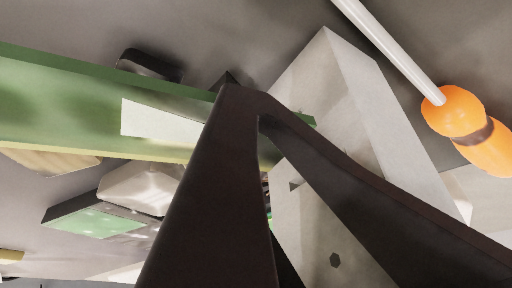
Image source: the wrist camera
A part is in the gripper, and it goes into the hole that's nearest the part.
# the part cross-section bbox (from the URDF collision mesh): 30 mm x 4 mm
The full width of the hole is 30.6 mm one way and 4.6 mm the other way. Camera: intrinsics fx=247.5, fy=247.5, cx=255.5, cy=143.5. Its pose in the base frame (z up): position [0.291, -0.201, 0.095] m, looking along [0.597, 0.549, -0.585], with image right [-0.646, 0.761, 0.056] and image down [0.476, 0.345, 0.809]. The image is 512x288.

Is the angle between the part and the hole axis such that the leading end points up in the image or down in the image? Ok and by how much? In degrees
up, 8°
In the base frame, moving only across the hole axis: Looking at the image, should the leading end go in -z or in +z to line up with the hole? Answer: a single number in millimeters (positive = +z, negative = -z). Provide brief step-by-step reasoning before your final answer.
Move down in the image ≈ 5.3 mm, along [0.65, 0.09, 0.75]
Move away from the camera ≈ 0.0 mm, along [0.75, 0.11, -0.66]
z: 5.3 × 0.75 + 0.0 × -0.66 = 4.0 mm
Answer: +4.0
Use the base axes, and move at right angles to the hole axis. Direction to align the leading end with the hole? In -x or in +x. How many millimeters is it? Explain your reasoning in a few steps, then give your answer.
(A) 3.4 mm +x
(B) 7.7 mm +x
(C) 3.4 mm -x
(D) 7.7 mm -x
Move down in the image ≈ 5.3 mm, along [0.65, 0.09, 0.75]
Move away from the camera ≈ 0.0 mm, along [0.75, 0.11, -0.66]
x: 5.3 × 0.65 + 0.0 × 0.75 = 3.4 mm
Answer: A
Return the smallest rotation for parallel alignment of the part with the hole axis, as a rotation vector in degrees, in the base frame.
[7, 1, -5]
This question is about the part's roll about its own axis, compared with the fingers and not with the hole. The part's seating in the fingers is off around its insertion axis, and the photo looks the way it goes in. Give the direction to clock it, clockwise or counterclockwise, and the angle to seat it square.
counterclockwise, 10°
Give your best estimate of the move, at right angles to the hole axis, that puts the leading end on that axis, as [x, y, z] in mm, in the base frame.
[3.5, 0.5, 3.9]
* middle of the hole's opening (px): [314, 170]
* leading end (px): [288, 147]
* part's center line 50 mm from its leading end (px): [132, 122]
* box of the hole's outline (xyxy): [288, 144, 347, 191]
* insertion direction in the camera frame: [0.84, 0.27, 0.46]
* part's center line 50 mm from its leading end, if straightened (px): [138, 95]
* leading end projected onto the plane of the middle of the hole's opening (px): [318, 157]
